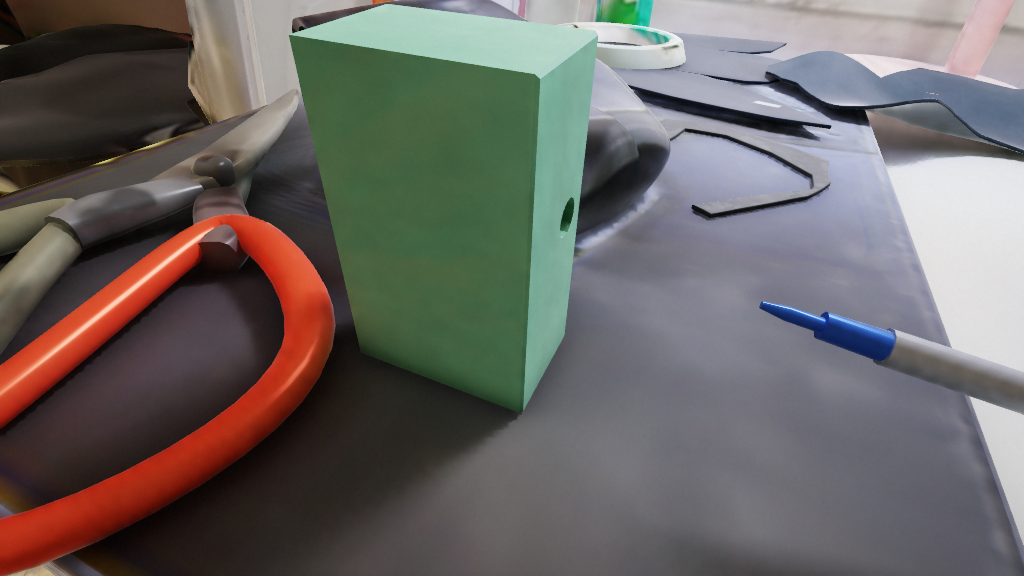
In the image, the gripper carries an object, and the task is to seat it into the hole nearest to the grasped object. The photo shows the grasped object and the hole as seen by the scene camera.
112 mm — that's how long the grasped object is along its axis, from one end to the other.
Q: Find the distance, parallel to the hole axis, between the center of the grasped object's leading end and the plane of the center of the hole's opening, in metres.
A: 0.0336 m
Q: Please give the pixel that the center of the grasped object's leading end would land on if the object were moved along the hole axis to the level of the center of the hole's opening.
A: (555, 249)
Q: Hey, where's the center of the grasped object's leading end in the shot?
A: (760, 304)
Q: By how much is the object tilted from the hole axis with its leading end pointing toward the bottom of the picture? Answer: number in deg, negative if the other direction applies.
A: -4.1
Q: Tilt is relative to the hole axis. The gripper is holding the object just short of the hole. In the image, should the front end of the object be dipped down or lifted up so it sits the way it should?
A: down
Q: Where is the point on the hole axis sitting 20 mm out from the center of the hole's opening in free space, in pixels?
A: (682, 246)
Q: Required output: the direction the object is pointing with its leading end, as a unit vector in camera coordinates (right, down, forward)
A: [-0.93, -0.33, 0.17]
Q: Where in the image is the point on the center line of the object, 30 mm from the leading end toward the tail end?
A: (971, 375)
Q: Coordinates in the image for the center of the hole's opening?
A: (567, 217)
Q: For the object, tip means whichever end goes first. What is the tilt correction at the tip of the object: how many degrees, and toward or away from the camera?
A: 7.7° away from the camera
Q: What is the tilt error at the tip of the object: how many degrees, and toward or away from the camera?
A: 7.7° toward the camera
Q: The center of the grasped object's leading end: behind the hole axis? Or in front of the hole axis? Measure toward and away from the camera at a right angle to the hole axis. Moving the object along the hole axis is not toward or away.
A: in front
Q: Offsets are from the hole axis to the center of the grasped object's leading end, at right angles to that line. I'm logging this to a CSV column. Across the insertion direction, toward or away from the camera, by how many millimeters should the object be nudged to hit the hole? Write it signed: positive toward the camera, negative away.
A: -2.1
